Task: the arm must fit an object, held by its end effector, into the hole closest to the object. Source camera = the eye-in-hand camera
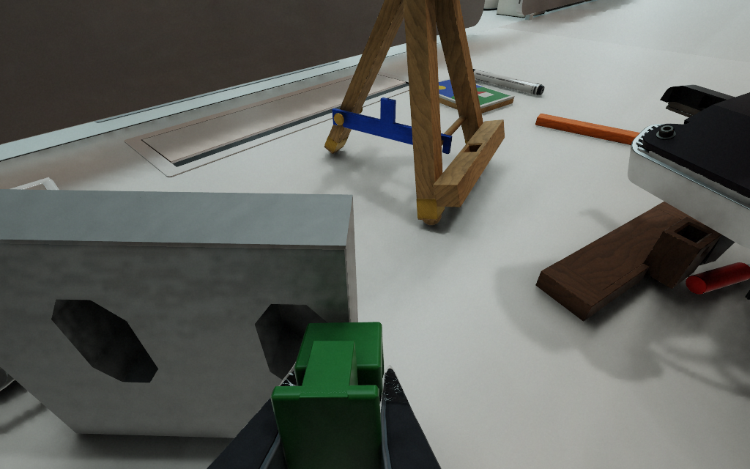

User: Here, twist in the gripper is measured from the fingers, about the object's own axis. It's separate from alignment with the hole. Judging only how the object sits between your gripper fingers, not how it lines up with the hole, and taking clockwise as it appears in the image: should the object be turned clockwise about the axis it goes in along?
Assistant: Yes
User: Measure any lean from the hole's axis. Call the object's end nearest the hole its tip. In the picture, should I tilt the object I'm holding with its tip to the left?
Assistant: Yes
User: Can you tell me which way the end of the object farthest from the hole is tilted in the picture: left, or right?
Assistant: Left
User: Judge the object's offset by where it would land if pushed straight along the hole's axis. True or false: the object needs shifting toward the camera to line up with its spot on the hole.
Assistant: False
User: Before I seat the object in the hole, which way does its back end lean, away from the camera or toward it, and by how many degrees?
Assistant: Toward the camera, by 13 degrees.
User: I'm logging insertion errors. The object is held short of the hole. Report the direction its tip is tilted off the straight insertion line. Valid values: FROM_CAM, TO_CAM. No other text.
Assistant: FROM_CAM
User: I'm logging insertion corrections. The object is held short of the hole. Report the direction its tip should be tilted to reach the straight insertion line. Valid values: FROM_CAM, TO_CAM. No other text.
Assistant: TO_CAM
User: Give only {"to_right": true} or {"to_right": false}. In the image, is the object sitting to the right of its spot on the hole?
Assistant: {"to_right": true}
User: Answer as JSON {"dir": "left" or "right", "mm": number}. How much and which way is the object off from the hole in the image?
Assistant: {"dir": "right", "mm": 15.7}
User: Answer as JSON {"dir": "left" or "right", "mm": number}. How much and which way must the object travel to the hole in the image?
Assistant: {"dir": "left", "mm": 15.7}
